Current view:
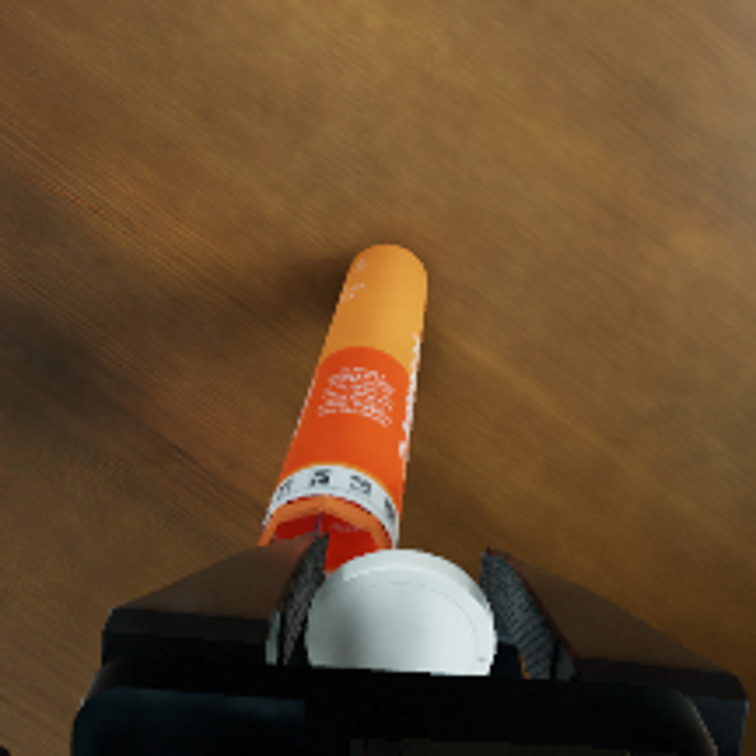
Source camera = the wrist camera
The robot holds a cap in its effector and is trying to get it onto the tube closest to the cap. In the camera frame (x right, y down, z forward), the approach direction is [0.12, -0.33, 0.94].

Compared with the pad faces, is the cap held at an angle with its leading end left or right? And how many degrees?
Unclear from this view: somewhere between 24.0° left and 6.0° right. A closer look or another angle would help.
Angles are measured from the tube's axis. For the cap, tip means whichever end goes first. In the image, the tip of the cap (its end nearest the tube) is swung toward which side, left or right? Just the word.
left
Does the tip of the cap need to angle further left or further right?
Further right
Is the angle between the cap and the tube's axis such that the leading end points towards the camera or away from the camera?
away
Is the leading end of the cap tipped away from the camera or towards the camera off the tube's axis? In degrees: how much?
2.9° away
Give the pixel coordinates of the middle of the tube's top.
[323, 564]
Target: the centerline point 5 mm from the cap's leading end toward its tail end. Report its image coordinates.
[400, 646]
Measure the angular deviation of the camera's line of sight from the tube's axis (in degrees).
43.3
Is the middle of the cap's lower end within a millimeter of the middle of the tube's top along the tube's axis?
no
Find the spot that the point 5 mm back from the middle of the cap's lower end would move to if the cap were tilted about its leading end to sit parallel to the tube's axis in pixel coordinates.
[397, 647]
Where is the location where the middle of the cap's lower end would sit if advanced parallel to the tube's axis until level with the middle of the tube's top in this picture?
[404, 578]
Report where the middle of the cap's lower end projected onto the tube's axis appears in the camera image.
[313, 609]
